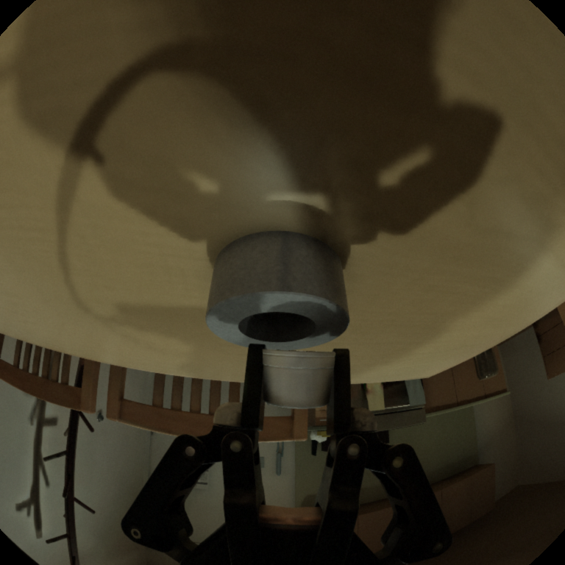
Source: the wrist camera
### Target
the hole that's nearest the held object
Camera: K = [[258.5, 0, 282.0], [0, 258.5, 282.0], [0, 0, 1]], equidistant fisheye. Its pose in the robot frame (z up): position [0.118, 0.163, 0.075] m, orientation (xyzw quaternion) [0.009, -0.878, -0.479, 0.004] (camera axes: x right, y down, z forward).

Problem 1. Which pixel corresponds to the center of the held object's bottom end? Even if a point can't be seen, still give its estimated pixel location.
[298, 350]
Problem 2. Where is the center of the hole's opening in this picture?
[277, 329]
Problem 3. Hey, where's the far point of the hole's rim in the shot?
[278, 342]
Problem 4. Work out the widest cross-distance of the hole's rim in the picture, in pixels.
78 px
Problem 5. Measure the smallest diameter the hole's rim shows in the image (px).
30 px
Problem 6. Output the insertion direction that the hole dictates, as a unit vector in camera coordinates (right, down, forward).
[0.00, -0.84, 0.54]
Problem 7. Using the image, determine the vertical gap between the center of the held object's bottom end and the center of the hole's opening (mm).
10 mm
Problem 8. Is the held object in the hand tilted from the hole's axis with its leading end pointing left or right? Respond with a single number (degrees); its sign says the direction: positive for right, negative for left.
3
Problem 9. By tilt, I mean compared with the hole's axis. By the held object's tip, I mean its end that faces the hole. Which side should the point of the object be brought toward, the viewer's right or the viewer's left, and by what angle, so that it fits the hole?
The viewer's left, 3°
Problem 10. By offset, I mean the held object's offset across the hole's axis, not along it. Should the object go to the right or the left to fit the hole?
It should go to the left.
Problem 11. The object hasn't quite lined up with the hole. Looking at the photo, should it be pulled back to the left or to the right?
It should be pulled back to the left.
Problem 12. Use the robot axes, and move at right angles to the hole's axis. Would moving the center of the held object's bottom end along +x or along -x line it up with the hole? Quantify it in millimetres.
+x, 10 mm
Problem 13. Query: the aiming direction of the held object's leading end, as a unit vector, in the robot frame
[-0.05, -0.31, -0.95]
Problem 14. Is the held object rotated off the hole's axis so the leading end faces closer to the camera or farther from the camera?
closer
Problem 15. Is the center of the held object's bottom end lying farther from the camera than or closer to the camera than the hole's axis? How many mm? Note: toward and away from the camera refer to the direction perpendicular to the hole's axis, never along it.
0 mm
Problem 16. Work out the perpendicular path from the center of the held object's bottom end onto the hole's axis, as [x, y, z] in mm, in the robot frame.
[9.6, 0.0, 0.0]
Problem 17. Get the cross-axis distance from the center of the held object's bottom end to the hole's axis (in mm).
10 mm
